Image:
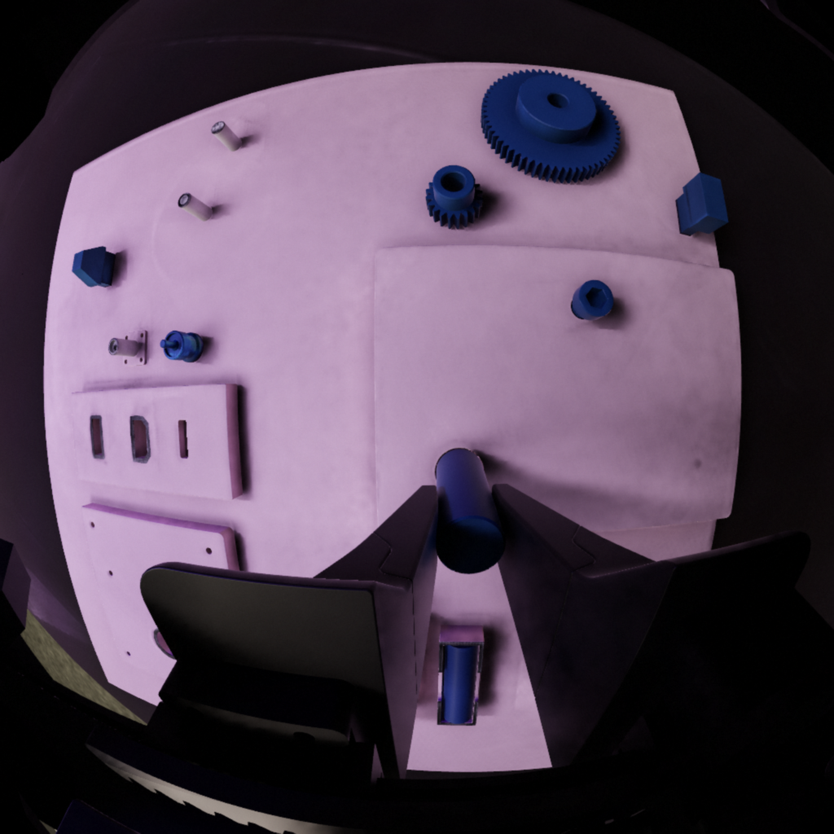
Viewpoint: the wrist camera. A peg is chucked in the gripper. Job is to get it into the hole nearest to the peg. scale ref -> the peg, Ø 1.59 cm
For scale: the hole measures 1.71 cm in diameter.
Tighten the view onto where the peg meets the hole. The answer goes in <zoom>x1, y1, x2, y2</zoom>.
<zoom>360, 380, 550, 570</zoom>
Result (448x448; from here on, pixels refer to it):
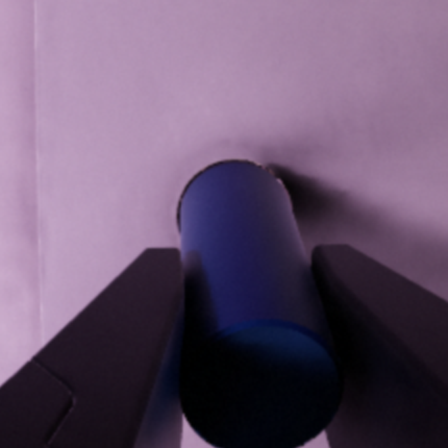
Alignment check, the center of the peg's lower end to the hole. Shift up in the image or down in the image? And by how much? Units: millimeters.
2 mm down
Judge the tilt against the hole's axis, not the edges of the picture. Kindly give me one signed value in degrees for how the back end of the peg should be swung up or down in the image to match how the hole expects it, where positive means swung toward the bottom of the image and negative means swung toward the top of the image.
-9°
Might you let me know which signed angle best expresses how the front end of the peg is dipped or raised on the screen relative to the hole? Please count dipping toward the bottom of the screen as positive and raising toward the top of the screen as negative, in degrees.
-9°
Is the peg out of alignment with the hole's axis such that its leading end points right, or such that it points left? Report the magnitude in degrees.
3 degrees left
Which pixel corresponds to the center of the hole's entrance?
(235, 216)
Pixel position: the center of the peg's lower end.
(235, 212)
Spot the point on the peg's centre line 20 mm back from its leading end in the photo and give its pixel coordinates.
(243, 269)
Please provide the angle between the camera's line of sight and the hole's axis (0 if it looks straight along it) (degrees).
12
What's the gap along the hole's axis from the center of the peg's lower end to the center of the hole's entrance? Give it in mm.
Can't tell exactly when looking along the axis: about 0 to 8 mm. A side view would settle it.
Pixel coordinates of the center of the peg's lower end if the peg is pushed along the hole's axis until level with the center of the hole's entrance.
(234, 206)
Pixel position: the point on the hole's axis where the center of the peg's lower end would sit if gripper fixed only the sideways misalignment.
(235, 223)
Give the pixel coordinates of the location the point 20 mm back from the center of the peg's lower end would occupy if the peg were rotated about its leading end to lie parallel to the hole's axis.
(236, 245)
